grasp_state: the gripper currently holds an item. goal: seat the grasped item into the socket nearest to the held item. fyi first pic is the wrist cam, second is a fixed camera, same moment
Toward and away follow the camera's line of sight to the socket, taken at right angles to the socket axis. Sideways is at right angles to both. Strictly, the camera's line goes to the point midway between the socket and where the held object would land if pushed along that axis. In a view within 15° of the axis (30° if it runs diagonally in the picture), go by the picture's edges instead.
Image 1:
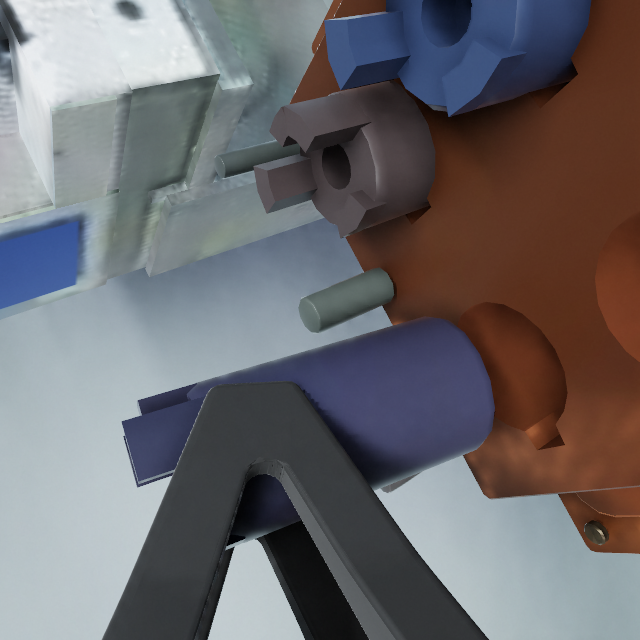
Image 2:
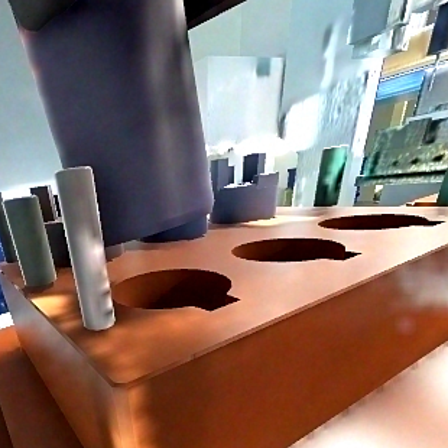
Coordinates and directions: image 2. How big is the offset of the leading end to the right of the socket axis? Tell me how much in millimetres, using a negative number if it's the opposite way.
-5

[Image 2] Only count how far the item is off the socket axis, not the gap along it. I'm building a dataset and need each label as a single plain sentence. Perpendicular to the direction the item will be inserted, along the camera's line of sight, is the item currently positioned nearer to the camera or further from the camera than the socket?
It is positioned further from the camera.

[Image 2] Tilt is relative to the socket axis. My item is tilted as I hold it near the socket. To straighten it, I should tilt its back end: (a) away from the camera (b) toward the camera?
b

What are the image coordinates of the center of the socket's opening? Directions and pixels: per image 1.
(510, 376)

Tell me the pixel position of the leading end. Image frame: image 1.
(448, 382)

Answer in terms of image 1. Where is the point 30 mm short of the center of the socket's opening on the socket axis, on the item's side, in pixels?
(405, 440)

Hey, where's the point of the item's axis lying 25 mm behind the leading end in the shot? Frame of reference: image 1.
(339, 419)

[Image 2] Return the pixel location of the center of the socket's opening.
(174, 287)

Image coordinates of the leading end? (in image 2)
(149, 230)

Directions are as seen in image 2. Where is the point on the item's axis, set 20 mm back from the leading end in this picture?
(125, 130)

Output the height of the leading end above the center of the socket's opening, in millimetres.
13 mm

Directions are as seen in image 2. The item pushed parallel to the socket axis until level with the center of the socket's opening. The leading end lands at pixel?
(154, 285)

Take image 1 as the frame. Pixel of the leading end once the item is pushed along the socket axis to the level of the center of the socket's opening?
(492, 357)

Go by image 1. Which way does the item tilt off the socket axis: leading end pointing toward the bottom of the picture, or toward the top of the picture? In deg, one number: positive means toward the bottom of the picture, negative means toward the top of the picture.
9

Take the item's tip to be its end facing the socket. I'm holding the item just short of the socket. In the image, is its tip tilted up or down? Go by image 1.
Down

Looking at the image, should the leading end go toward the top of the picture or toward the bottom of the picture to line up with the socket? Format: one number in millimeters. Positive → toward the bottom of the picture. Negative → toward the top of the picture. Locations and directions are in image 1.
5

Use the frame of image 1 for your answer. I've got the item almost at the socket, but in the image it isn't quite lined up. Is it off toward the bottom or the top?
top
